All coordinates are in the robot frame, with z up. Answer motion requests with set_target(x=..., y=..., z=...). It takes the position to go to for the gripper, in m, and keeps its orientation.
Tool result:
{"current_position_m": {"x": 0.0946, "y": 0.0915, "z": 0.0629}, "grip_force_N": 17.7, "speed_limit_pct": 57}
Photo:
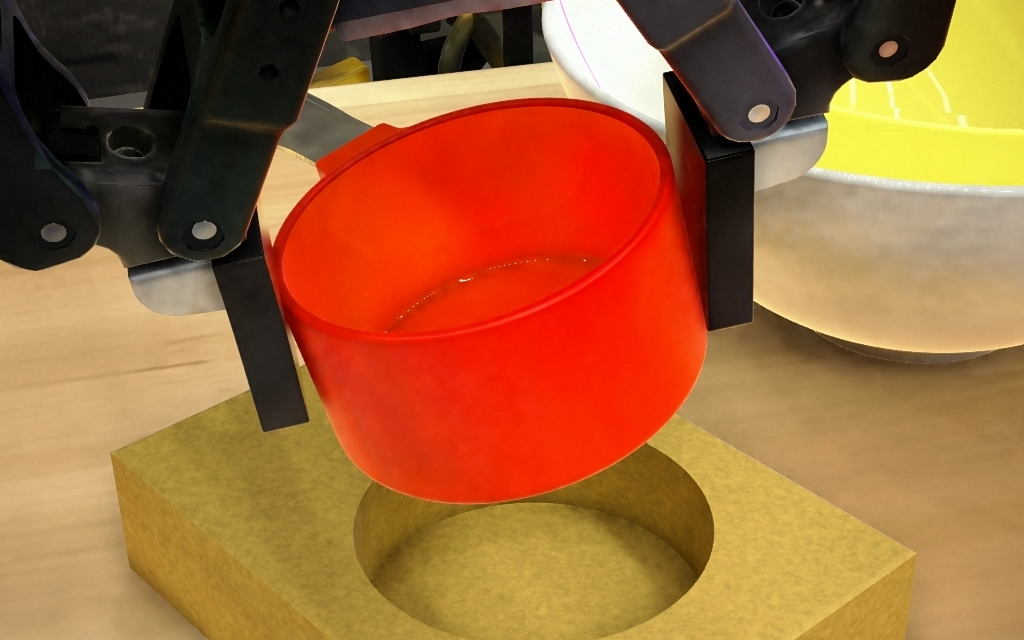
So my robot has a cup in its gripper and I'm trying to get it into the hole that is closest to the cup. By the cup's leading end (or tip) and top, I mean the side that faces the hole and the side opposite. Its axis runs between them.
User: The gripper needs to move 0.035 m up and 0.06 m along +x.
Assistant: set_target(x=0.1546, y=0.0915, z=0.0979)

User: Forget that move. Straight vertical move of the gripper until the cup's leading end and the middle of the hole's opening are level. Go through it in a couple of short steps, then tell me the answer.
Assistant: Now at {"x": 0.0946, "y": 0.0915, "z": 0.0629}
Move by {"x": 0.0000, "y": 0.0000, "z": -0.0364}
x: 0.0946 + 0.0000 = 0.0946
y: 0.0915 + 0.0000 = 0.0915
z: 0.0629 - 0.0364 = 0.0265
So: set_target(x=0.0946, y=0.0915, z=0.0265)
